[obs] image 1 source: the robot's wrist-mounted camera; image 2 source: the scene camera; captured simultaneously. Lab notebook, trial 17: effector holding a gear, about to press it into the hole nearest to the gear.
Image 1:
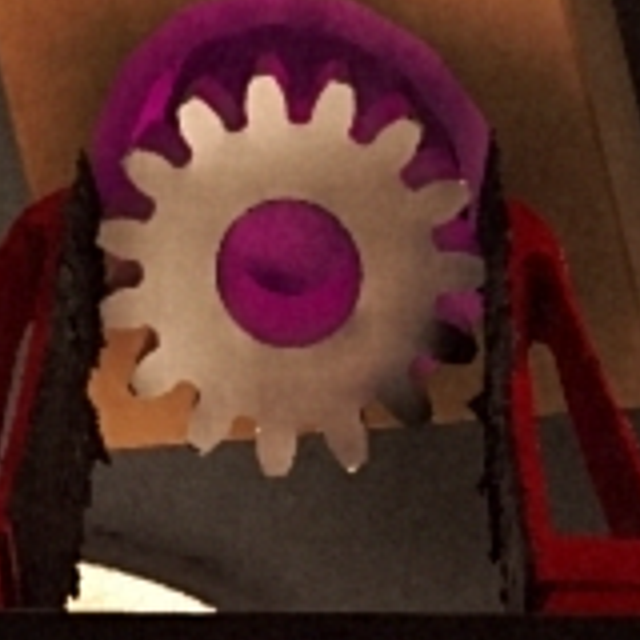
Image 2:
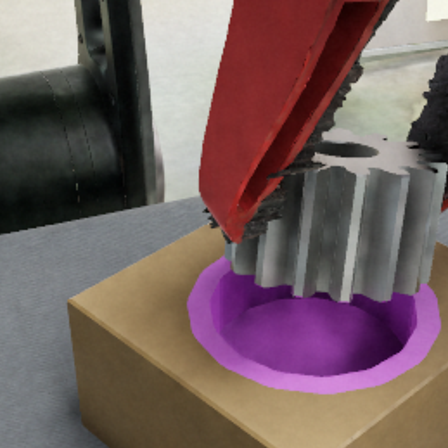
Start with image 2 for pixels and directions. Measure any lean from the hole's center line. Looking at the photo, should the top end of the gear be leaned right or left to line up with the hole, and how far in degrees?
Left, 2.9°

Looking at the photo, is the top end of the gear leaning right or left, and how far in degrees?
Right, 2.9°

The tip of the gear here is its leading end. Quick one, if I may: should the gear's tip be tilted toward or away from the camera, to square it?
Away

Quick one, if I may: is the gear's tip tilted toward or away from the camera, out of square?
Toward

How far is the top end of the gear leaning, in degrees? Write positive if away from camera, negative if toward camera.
+18.0°

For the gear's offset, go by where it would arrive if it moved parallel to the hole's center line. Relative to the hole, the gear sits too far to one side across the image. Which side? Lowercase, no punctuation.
right

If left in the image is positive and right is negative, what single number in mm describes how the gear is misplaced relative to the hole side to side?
-2.1 mm

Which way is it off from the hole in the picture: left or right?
Right

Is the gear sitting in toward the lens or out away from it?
out

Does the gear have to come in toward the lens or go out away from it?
in
